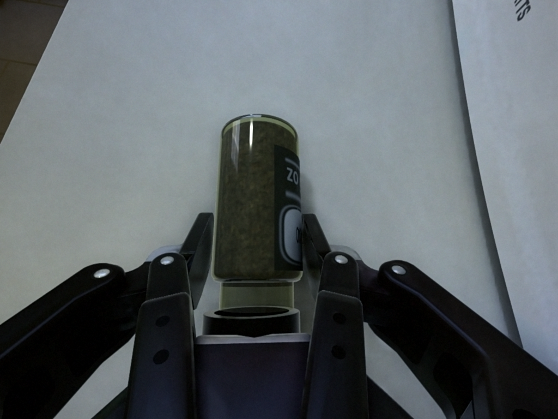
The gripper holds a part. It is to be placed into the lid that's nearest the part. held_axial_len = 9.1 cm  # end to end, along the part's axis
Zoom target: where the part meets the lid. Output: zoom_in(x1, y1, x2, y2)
zoom_in(160, 90, 470, 400)
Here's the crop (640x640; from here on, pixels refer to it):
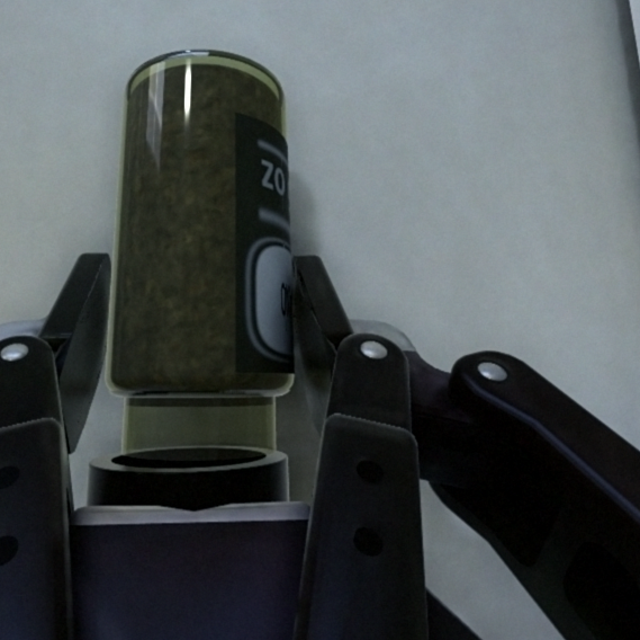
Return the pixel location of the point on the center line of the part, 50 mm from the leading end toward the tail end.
[203, 237]
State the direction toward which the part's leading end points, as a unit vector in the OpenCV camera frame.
[0.01, 0.96, -0.26]
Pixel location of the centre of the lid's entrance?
[189, 456]
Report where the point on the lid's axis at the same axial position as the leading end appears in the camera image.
[190, 449]
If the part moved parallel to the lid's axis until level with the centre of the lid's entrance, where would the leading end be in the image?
[199, 457]
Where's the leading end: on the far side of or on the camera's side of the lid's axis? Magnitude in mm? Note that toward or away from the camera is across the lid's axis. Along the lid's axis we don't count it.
camera's side, 1.7 mm
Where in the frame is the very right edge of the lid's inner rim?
[266, 454]
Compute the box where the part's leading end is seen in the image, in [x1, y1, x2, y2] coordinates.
[121, 442, 275, 460]
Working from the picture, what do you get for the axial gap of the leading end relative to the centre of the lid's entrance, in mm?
1.5 mm
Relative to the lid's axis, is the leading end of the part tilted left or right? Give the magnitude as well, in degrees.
left, 1°
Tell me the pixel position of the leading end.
[199, 450]
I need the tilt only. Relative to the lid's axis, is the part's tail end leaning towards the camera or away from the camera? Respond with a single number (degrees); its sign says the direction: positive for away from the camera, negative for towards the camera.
0
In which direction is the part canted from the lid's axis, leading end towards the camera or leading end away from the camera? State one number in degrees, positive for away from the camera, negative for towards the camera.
0
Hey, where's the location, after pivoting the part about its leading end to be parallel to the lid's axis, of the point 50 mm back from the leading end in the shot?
[200, 237]
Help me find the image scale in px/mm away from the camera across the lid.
0.6
